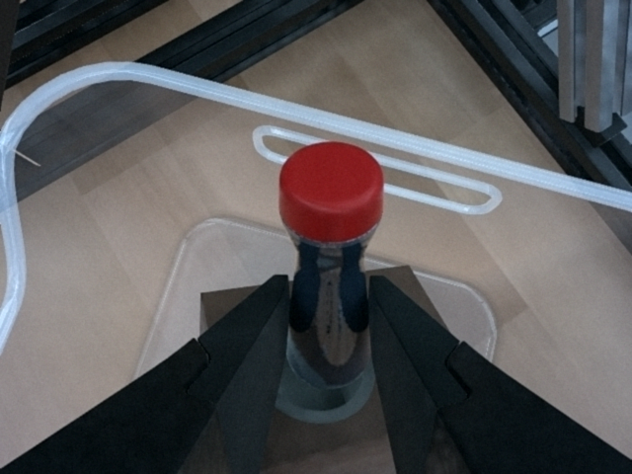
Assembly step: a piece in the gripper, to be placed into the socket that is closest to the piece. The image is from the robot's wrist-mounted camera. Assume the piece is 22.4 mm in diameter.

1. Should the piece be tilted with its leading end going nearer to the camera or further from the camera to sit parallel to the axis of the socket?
Nearer
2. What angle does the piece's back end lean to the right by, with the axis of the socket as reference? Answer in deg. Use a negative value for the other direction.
-8
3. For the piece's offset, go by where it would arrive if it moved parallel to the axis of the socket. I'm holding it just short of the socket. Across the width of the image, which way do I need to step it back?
To the left.
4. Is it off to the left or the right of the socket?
right
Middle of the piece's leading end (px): [328, 349]
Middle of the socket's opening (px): [315, 364]
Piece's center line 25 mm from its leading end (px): [329, 297]
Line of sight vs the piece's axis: 28 deg
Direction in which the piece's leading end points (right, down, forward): [0.01, 0.65, 0.76]
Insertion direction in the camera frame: [-0.17, 0.73, 0.66]
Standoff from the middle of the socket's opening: 7.0 mm
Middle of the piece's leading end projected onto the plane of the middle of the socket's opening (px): [323, 364]
